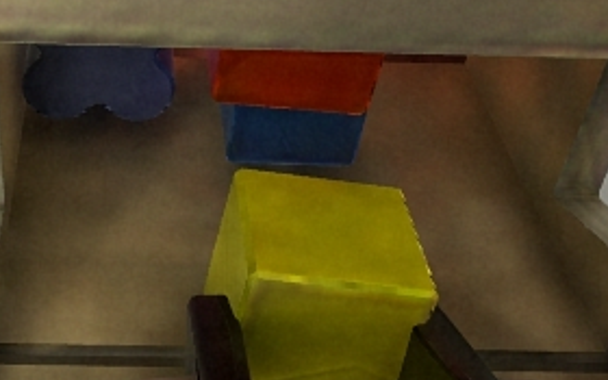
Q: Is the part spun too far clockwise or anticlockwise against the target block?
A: clockwise

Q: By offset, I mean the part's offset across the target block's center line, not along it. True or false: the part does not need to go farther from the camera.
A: False

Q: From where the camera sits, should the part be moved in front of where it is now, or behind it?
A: behind

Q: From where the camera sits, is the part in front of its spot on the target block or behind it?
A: in front

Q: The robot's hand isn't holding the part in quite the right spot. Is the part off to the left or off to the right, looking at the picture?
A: It's off to the left.

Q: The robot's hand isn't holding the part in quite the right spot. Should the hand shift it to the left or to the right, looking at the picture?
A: It should shift it to the right.

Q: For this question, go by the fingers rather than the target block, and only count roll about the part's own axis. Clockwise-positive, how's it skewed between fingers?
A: +7°

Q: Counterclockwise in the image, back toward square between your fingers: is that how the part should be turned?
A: Yes
